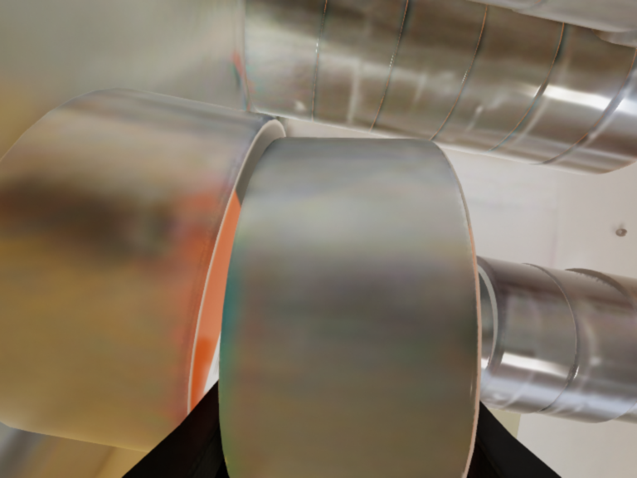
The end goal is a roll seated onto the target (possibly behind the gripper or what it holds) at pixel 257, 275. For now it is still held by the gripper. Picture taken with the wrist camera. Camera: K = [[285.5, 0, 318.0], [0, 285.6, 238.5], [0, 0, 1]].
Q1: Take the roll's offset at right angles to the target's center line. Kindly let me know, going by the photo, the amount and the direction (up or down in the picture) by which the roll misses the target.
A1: Down, 6.7 mm
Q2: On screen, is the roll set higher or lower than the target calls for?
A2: lower
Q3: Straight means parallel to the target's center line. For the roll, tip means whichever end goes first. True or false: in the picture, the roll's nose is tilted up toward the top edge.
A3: False
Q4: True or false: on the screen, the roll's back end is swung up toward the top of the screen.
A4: True
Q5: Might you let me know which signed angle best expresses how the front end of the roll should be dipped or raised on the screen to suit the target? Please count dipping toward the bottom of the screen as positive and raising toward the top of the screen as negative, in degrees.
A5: -7°
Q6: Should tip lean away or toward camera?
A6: toward
